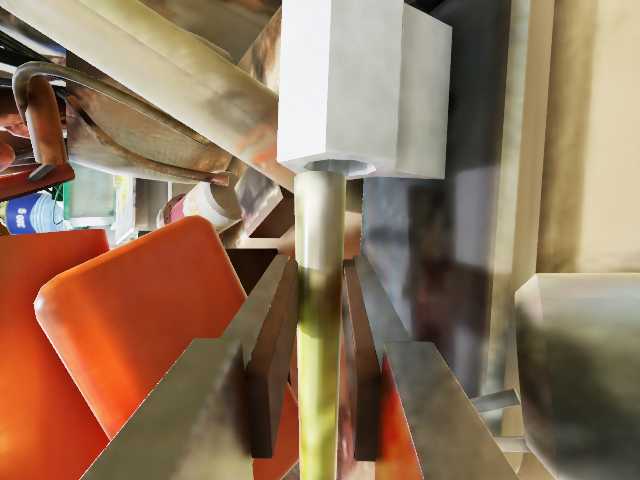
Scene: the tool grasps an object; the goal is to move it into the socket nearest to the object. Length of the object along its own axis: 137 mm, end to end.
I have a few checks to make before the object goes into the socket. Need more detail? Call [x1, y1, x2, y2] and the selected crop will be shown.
[160, 110, 490, 440]
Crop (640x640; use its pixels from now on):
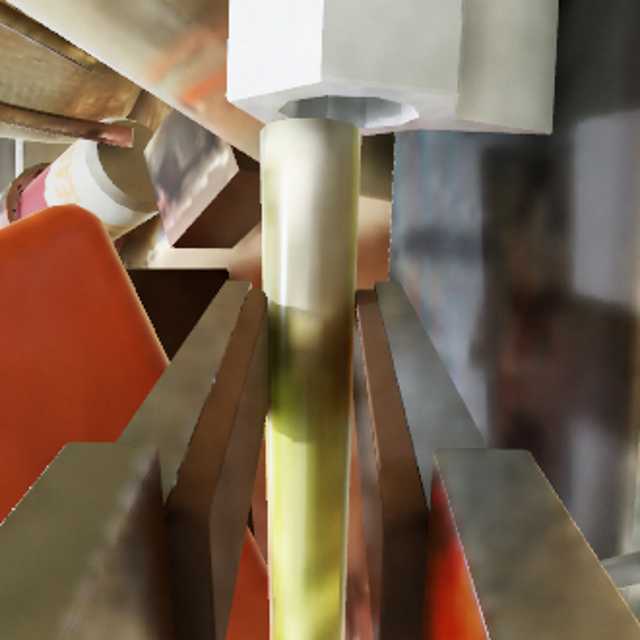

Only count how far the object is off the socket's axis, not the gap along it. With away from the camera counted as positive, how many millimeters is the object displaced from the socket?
3 mm

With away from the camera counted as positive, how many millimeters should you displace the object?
-3 mm

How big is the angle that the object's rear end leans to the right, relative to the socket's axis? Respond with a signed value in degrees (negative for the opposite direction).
+2

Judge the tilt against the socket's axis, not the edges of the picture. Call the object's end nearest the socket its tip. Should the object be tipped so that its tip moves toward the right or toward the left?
Its tip should move toward the right.

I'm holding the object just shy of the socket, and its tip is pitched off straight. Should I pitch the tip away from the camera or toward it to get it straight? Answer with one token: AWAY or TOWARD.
TOWARD

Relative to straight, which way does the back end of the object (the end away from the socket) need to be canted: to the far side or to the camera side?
Far side

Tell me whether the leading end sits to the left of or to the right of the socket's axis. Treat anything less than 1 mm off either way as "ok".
left

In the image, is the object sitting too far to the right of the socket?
No
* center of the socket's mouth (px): [348, 113]
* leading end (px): [310, 131]
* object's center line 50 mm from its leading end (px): [308, 486]
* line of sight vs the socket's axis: 78°
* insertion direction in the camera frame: [0.04, -1.00, -0.03]
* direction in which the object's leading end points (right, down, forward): [0.01, -1.00, 0.03]
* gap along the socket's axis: 2 mm
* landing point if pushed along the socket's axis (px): [311, 116]
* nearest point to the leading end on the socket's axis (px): [347, 129]
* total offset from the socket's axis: 6 mm
